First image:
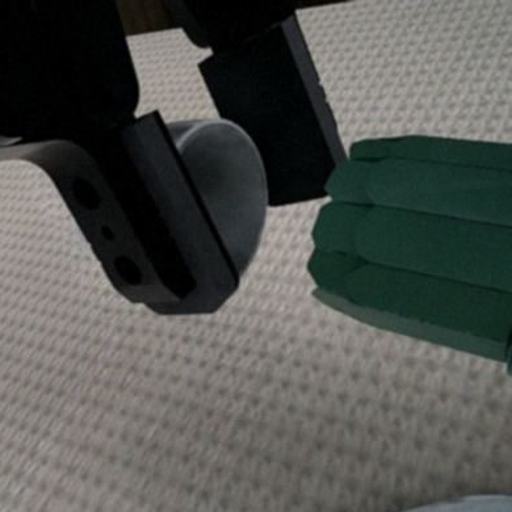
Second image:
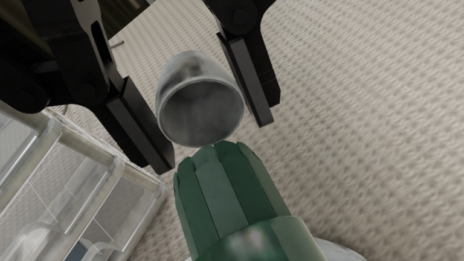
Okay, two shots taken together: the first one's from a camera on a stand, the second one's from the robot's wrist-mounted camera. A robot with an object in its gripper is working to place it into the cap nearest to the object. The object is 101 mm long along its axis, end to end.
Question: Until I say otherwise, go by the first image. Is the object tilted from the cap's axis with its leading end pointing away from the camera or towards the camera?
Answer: Towards

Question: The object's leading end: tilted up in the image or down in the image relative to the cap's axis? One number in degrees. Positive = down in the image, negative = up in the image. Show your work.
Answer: Leading end at [342, 223]
20 mm back along its center line: [463, 245]
If it were straight, that would be at [462, 230]
The difference has a component of 15.7 px down in the image
At about 6.32 px/mm, that's 15.7 / 6.32 = 2.5 mm
Its back end leans asin(2.5 / 20) = 7° that way, so its leading end points up in the image
Final answer: -7

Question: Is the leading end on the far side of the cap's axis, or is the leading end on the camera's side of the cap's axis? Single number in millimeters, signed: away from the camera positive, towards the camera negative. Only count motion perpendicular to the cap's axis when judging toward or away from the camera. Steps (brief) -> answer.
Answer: The first image: leading end at [342, 223], cap at [217, 210]
The second image: leading end at [213, 167], cap at [202, 115]
Let g be the gap along the axis, d the offset away from the first image's camera, and s the offset downward in the first image
s ≈ 1.1 mm
In the first image it looks 22.5 mm out along the axis: 0.79 g + 0.61 d = 22.5
In the second image it looks -1.9 mm across the axis (right is positive): 0.93 d - 0.37 s = -1.9
Solving: g = 29.7 mm, d = -1.6 mm
Final answer: -1.6

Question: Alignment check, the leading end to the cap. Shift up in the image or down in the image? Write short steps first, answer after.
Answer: Leading end at [342, 223], cap at [217, 210]
Gap along the axis ≈ 29.7 mm
Pushed straight in, it lands at [211, 215]
Its miss has a component of 5.2 px down in the image
Scale that way ≈ 4.68 px/mm
Offset = 5.2 / 4.68 = 1.1 mm
Final answer: Up
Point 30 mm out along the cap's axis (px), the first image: [349, 217]
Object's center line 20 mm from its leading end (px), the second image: [234, 216]
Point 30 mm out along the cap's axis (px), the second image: [218, 165]
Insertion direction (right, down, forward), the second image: [-0.25, -0.63, 0.73]
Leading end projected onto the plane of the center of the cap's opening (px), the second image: [198, 117]
